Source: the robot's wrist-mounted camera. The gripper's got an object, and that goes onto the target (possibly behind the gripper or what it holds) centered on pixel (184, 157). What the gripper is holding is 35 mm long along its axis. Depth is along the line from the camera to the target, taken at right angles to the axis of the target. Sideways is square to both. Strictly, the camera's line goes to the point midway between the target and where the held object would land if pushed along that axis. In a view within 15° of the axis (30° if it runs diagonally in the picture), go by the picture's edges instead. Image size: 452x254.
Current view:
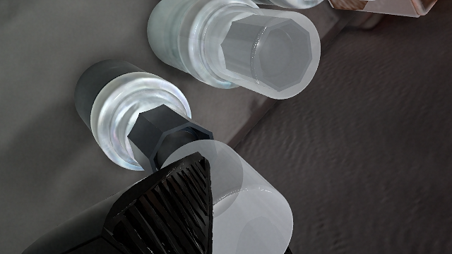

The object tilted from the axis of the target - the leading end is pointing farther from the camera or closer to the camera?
Farther

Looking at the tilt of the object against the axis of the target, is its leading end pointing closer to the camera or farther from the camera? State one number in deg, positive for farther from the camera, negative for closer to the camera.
5.5

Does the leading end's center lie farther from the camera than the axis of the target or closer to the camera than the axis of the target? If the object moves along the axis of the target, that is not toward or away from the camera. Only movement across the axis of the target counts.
Farther

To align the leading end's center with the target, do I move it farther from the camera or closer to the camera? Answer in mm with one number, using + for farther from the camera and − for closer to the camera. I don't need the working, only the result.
-7.6

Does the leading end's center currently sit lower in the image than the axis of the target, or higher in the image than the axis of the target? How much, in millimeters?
2.6 mm lower

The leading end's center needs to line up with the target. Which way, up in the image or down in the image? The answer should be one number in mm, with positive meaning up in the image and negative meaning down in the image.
2.6

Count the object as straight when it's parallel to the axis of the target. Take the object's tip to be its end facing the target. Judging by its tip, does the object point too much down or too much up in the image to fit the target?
up

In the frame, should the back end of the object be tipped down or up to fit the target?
up
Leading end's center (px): (201, 182)
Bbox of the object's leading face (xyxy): [156, 139, 243, 223]
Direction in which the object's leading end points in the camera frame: [-0.37, -0.31, 0.88]
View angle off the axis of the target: 32.9 degrees

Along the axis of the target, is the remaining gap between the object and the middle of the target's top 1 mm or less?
No
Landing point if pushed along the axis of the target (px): (193, 175)
